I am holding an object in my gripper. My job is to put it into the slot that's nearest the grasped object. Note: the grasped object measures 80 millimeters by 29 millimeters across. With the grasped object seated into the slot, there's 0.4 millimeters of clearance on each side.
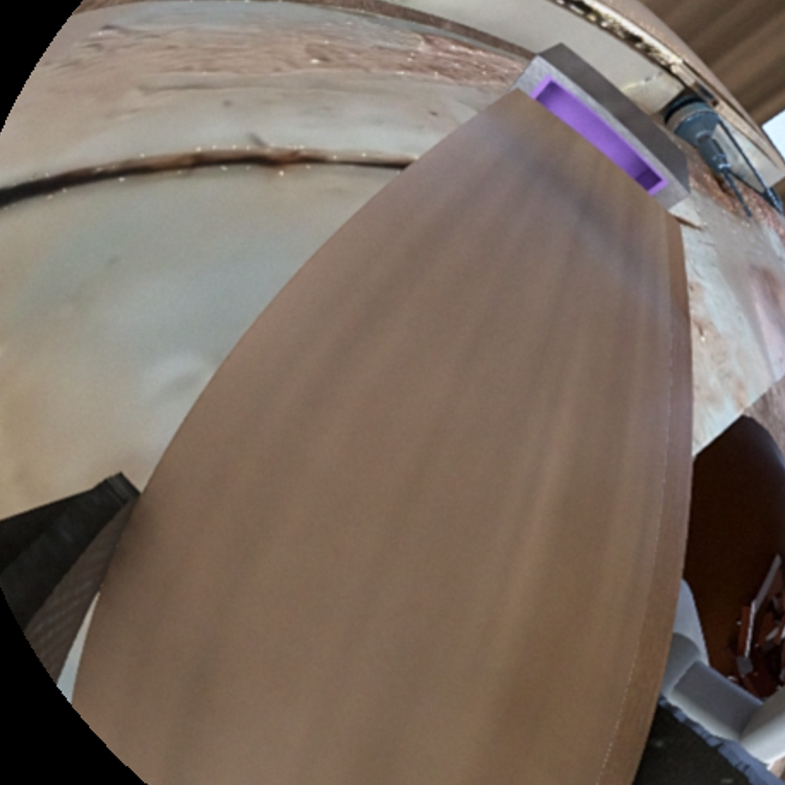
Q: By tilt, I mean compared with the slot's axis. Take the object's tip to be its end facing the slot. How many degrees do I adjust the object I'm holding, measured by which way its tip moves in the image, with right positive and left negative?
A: 2°
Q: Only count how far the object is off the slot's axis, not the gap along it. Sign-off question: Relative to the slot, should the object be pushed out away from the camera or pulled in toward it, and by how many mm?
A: Out away from the camera, 14.2 mm
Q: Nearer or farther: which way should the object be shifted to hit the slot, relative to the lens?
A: Farther
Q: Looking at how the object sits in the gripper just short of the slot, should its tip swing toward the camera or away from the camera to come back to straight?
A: Its tip should swing 4° toward the camera.
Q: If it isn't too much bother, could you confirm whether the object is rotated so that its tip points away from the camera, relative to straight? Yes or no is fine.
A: Yes
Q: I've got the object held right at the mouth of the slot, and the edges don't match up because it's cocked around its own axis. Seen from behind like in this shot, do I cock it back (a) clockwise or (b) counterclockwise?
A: a
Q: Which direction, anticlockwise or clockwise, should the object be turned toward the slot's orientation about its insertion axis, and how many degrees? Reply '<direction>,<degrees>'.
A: clockwise,2
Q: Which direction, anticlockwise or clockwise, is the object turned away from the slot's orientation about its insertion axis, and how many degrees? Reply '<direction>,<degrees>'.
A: anticlockwise,2
